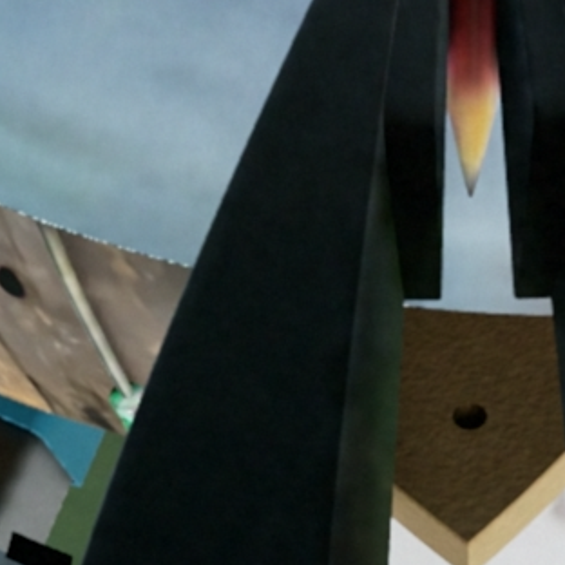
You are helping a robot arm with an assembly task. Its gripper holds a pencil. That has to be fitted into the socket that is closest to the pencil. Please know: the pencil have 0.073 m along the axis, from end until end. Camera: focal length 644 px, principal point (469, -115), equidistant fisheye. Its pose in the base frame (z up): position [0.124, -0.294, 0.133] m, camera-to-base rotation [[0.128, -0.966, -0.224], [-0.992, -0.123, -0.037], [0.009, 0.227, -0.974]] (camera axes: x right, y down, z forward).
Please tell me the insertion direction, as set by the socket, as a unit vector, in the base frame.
[-0.99, -0.13, 0.00]
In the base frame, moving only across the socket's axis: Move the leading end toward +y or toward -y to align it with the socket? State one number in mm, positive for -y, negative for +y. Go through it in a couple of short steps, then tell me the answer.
Move to the right ≈ -0.3 mm, along [0.13, -0.99, 0.01]
Move further from the camera ≈ 1.6 mm, along [0.00, -0.01, -1.00]
y: -0.3 × -0.99 + 1.6 × -0.01 = 0.3 mm
Final answer: -0.3
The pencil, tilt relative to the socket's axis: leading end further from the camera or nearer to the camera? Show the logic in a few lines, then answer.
Leading end at (470, 196)
20 mm back along its center line: (472, 62)
If it were straight, that would be at (470, 70)
The difference has a component of 8.2 px further from the camera
At about 3.98 px/mm, that's 8.2 / 3.98 = 2.1 mm
Its tail end leans asin(2.1 / 20) = 6° that way, so its leading end points nearer to the camera
Final answer: nearer
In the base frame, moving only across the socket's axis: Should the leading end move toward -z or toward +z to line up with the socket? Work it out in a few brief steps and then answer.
Move to the right ≈ -0.3 mm, along [0.13, -0.99, 0.01]
Move further from the camera ≈ 1.6 mm, along [0.00, -0.01, -1.00]
z: -0.3 × 0.01 + 1.6 × -1.0 = -1.6 mm
Final answer: -z
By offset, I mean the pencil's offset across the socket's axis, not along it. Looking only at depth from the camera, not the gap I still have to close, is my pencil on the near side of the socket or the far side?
It's on the near side.
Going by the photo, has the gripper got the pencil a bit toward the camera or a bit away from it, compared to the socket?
A bit toward the camera, 1.6 mm.
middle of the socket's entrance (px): (469, 416)
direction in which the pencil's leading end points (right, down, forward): [-0.01, 0.99, 0.13]
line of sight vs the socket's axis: 30°
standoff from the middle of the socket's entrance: 63.4 mm
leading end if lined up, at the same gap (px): (468, 188)
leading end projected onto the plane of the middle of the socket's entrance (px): (471, 422)
